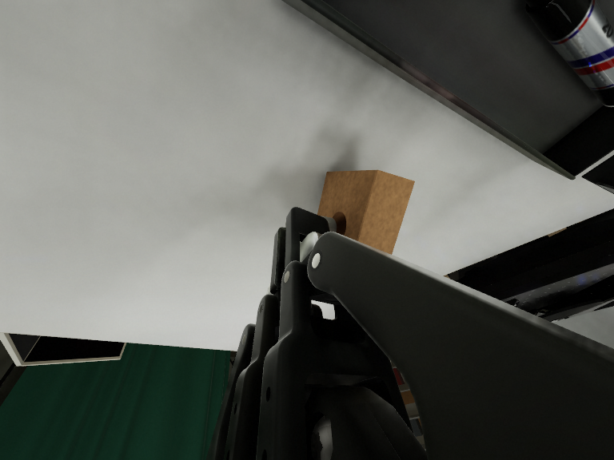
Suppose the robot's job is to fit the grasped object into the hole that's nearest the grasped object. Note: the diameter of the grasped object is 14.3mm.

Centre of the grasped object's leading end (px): (329, 228)
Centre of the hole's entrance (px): (337, 226)
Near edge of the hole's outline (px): (346, 228)
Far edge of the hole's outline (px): (329, 225)
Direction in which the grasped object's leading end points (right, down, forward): [0.82, 0.09, 0.57]
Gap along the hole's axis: 3.7 mm
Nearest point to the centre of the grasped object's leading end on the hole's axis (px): (332, 226)
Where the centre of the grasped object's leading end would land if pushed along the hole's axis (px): (334, 229)
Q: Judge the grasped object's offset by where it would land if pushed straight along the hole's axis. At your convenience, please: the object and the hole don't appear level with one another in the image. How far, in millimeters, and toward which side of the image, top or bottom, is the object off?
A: Toward the bottom, 1.8 mm
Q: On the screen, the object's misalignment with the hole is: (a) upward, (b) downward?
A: (b) downward
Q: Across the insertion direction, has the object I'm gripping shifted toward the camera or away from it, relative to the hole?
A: It has shifted away from the camera.
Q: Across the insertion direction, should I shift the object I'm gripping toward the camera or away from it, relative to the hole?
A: I should shift it toward the camera.
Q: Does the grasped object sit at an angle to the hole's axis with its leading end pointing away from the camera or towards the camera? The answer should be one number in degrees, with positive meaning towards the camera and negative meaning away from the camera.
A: -13
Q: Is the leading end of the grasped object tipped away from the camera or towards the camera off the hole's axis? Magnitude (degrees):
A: 13° away
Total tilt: 13°
